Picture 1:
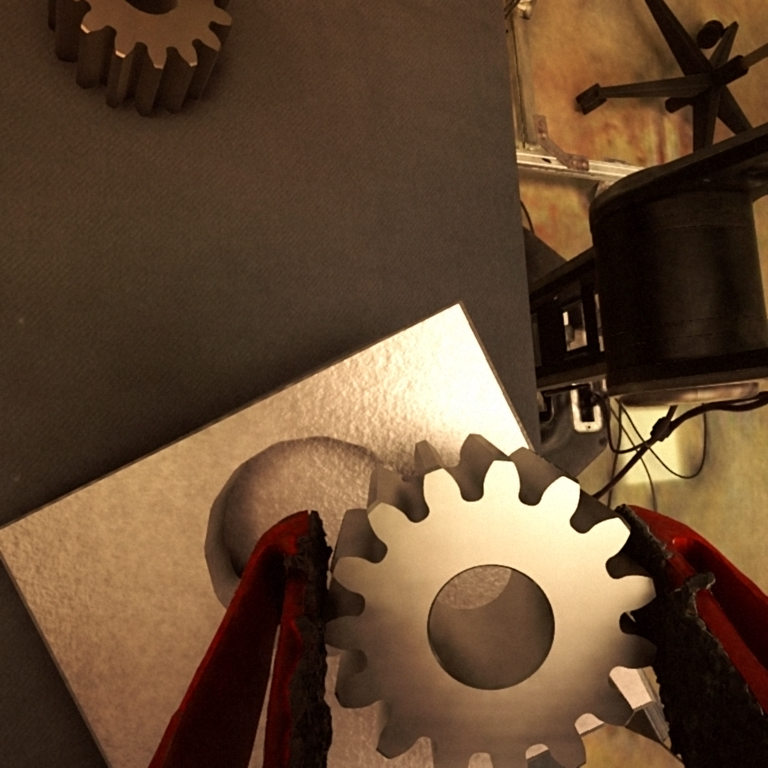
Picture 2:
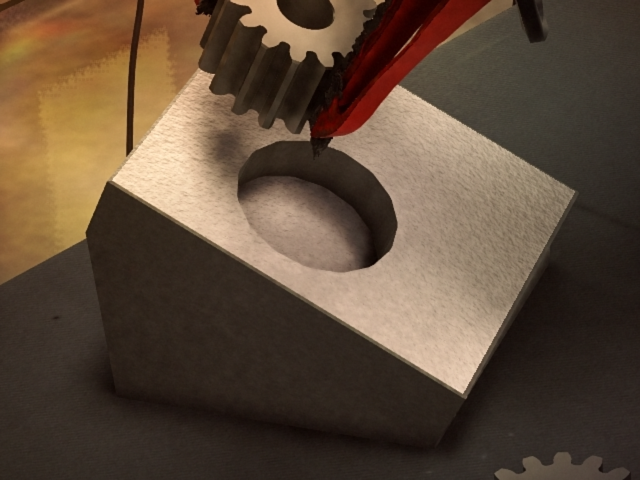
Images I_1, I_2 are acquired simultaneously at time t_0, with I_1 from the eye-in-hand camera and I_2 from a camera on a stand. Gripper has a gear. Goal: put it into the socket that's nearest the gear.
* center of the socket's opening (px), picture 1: (315, 547)
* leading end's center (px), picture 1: (465, 562)
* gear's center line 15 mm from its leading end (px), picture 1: (478, 596)
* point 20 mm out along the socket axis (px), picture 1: (302, 581)
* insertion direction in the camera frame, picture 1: [0.01, -0.04, 1.00]
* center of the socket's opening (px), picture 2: (317, 204)
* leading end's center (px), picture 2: (274, 74)
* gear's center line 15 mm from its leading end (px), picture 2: (292, 34)
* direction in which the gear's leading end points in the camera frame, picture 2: [-0.33, 0.62, 0.71]
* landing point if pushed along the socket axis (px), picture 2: (244, 137)
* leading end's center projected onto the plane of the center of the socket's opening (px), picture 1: (450, 522)
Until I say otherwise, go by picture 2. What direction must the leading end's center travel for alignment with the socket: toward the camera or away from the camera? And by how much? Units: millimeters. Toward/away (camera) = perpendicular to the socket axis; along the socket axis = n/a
toward, 10.3 mm
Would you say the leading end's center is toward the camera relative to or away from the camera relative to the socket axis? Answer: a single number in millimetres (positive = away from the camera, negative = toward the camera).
+10.3
